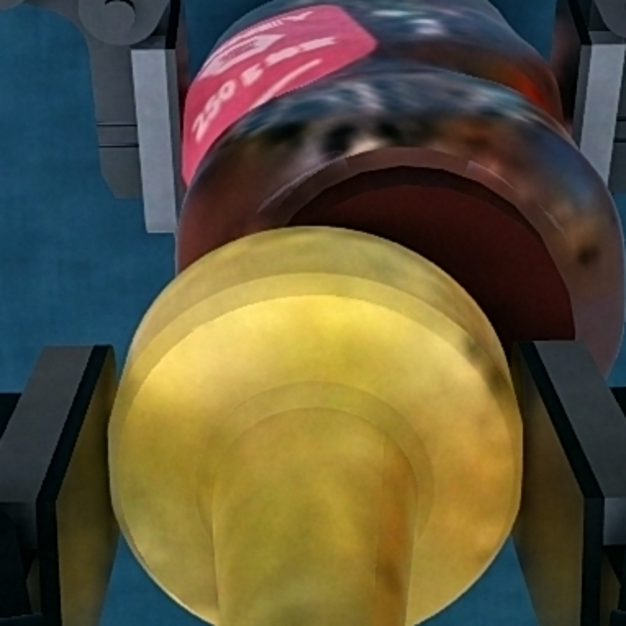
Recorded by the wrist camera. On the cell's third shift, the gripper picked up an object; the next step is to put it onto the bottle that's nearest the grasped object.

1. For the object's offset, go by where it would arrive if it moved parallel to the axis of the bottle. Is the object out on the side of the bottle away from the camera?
Yes
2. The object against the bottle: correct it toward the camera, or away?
toward the camera
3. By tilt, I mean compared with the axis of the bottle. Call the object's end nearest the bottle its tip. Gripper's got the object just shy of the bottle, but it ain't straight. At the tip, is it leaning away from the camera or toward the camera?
Toward
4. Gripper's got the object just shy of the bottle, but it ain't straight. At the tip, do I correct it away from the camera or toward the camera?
Away
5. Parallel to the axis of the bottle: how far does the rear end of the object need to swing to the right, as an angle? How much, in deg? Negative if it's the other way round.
2
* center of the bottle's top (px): (414, 341)
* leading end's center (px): (314, 406)
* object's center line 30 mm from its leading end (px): (315, 564)
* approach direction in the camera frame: [0.00, -0.20, 0.98]
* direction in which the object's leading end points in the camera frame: [0.02, -0.26, 0.96]
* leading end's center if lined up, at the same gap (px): (423, 378)
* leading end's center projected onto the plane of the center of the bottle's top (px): (312, 367)
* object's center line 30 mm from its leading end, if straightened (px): (322, 543)
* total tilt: 4 deg
